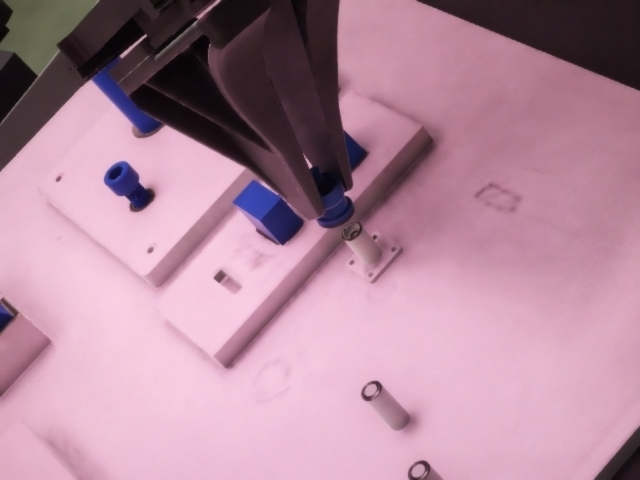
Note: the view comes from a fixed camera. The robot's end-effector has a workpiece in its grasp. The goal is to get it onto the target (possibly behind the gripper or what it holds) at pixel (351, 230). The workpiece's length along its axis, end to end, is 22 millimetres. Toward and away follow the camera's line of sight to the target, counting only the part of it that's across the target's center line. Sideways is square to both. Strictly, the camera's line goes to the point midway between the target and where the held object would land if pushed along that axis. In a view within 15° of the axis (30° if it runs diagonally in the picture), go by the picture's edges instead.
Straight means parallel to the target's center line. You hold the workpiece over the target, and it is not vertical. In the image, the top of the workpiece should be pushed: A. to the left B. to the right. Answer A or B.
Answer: A
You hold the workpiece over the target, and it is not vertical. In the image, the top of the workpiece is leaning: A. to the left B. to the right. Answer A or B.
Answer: B
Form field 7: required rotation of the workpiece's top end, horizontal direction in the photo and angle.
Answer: Left, 11°
